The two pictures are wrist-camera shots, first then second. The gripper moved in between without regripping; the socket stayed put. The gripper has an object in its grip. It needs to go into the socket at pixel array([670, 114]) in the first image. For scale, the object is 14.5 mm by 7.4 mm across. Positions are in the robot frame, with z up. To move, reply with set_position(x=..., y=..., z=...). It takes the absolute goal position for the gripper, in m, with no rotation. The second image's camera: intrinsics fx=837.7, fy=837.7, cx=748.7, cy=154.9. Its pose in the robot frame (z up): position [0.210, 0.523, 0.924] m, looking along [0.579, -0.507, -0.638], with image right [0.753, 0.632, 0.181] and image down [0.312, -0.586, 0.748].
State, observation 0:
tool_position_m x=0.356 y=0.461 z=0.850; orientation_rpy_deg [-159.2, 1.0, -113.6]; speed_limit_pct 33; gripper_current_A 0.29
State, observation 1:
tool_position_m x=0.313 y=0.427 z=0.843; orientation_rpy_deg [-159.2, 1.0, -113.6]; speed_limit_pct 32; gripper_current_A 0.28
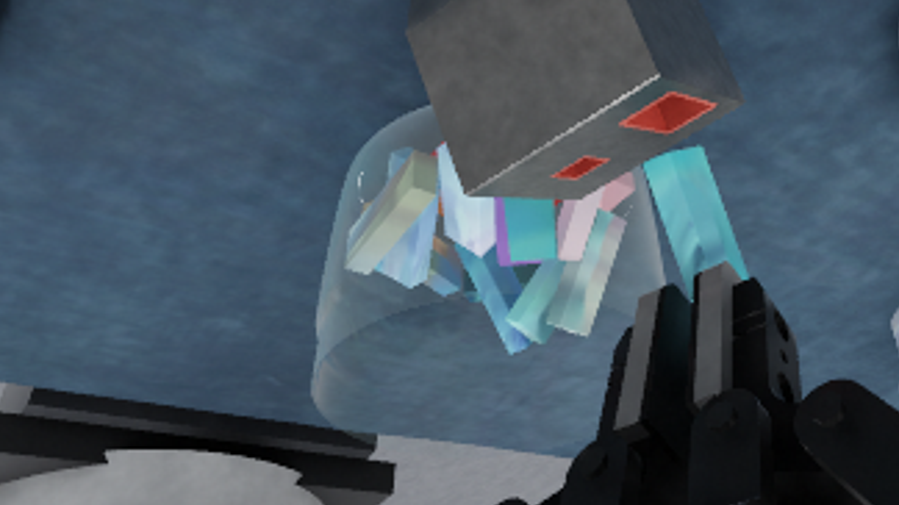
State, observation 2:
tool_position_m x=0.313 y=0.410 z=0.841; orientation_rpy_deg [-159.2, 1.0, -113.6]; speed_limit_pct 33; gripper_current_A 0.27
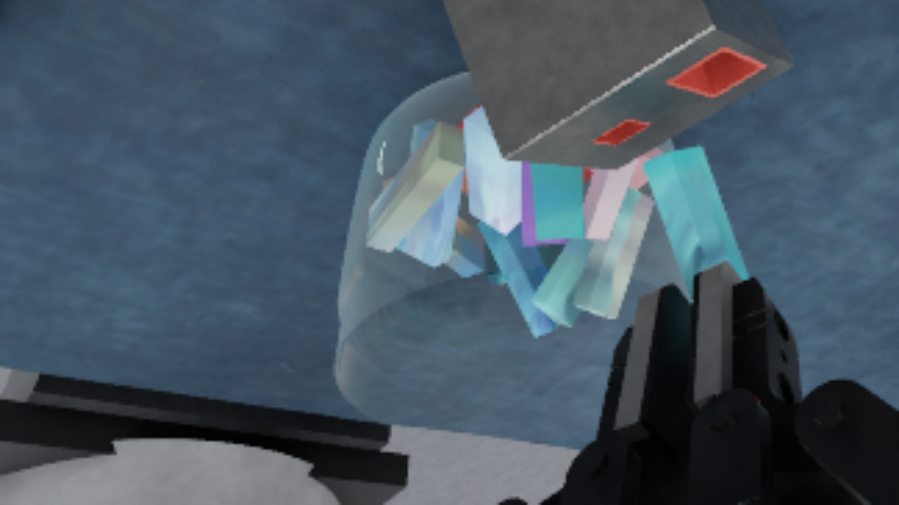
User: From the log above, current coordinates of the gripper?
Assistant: x=0.313 y=0.410 z=0.841
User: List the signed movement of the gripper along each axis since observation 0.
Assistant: x=-0.043 y=-0.051 z=-0.009
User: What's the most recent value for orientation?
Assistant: [-159.2, 1.0, -113.6]
